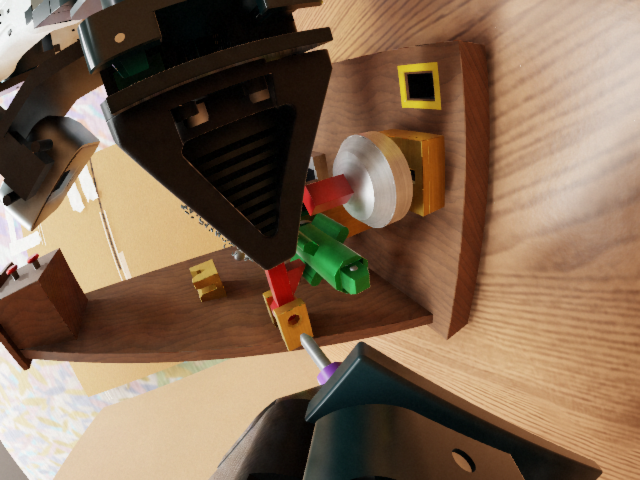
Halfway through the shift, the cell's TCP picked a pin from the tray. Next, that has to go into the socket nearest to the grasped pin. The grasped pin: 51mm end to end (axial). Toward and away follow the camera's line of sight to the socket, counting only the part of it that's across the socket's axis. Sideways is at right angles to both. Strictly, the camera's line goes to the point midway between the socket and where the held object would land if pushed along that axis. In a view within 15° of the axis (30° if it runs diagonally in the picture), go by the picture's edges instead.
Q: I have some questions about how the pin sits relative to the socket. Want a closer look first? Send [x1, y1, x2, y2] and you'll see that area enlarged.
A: [260, 290, 360, 390]
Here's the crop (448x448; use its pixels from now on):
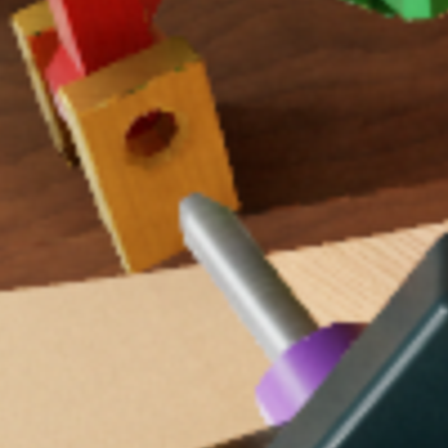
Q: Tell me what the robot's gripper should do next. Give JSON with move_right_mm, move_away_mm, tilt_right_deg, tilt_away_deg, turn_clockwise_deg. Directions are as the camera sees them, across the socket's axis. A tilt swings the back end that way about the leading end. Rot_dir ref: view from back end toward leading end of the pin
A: {"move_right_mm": 1.1, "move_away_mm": 0.6, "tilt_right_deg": 1, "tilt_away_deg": -7, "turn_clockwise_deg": 0}
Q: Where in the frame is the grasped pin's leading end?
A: [190, 201]
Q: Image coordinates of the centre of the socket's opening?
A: [154, 137]
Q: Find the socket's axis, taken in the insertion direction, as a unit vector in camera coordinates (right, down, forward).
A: [-0.48, -0.35, 0.81]
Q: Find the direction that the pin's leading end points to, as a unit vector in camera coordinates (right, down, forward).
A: [-0.51, -0.45, 0.73]
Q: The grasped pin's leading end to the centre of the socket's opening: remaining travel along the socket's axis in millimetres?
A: 11.9 mm
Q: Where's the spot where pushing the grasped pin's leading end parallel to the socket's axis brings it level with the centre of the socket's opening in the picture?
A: [145, 140]
